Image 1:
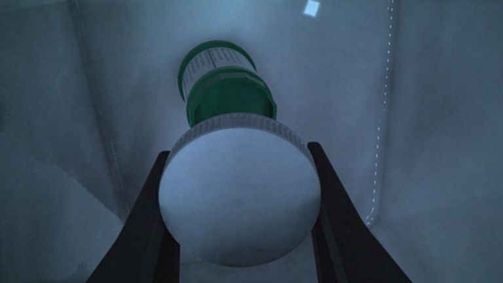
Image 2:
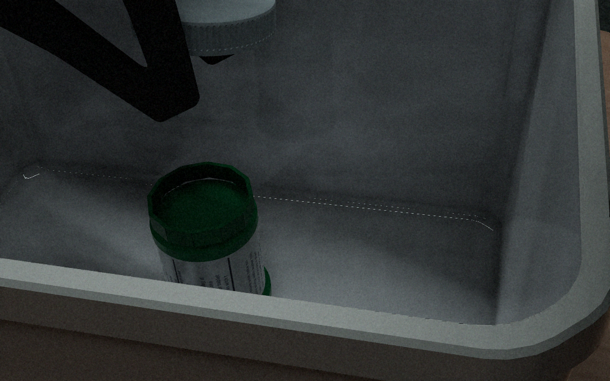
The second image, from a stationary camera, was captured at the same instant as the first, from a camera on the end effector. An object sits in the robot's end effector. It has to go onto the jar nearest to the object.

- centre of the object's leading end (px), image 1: (240, 185)
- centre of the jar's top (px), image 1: (234, 119)
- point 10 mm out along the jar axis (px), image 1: (239, 130)
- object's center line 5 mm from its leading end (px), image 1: (240, 194)
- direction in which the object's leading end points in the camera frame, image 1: [-0.02, -0.40, 0.92]
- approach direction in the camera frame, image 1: [-0.20, -0.44, 0.87]
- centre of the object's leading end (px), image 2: (204, 28)
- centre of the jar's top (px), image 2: (199, 195)
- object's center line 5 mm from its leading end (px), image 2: (203, 11)
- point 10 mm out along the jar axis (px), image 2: (195, 172)
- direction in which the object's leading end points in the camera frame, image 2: [-0.05, 0.84, 0.53]
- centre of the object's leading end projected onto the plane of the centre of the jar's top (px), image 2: (229, 182)
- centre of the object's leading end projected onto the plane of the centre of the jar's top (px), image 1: (212, 103)
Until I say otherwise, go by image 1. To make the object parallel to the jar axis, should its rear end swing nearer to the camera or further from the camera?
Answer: further
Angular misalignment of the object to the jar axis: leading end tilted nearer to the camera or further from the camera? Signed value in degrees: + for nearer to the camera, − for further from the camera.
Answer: -6.6
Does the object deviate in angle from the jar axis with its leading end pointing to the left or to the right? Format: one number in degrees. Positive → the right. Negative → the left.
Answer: 9.2
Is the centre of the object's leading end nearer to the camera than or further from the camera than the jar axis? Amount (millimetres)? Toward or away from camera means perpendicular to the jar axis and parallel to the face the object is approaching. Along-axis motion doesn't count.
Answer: 9.4 mm nearer
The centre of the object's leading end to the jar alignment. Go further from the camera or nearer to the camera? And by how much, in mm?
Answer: 9.4 mm further
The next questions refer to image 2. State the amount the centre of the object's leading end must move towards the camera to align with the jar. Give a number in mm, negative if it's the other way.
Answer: 3.9
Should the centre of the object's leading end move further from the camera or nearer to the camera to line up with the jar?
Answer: nearer
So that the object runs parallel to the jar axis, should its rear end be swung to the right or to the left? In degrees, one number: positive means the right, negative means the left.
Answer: -8.1
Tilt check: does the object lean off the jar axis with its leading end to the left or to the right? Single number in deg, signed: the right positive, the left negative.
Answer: -8.1
